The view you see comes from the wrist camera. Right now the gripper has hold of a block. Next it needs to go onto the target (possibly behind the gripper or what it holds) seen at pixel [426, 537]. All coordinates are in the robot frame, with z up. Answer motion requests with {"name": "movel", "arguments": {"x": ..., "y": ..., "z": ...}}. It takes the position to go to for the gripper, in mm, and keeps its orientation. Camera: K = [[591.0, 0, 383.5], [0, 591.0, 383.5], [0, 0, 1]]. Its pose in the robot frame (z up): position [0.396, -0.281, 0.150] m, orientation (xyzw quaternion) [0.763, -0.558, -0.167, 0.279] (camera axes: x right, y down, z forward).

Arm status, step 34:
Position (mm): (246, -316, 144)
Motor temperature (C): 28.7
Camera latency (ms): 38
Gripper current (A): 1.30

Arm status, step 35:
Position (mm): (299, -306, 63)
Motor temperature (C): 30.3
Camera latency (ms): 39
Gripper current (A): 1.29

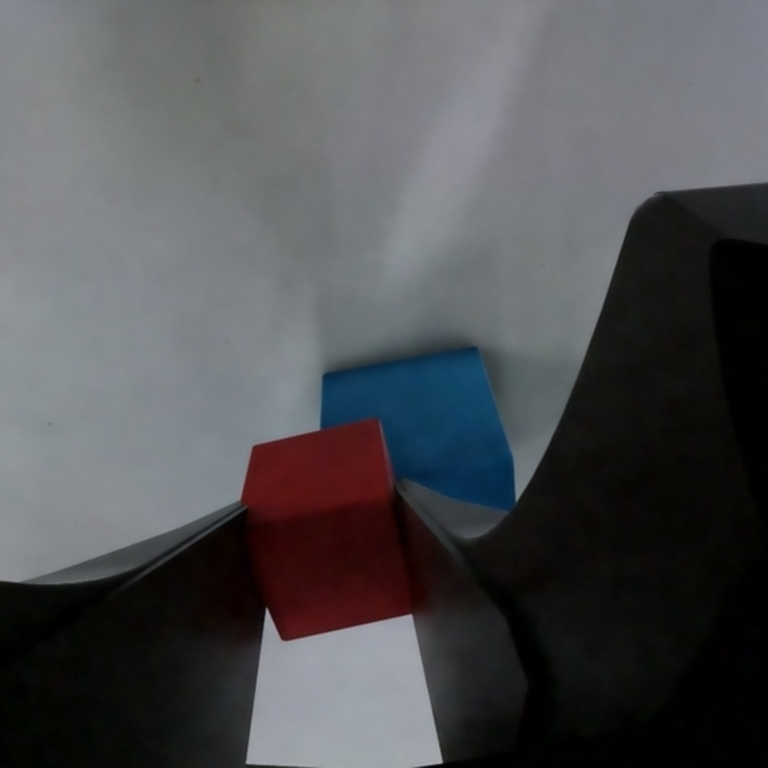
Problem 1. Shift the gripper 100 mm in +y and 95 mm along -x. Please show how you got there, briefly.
Now at (299, -306, 63)
Move by (-95, 100, 0)
x: 299 - 95 = 204
y: -306 + 100 = -206
z: 63 + 0 = 63
Answer: {"name": "movel", "arguments": {"x": 204, "y": -206, "z": 63}}
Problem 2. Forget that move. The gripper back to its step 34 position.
{"name": "movel", "arguments": {"x": 246, "y": -316, "z": 144}}
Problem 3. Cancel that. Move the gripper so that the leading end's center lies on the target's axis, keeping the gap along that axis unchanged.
{"name": "movel", "arguments": {"x": 278, "y": -338, "z": 63}}
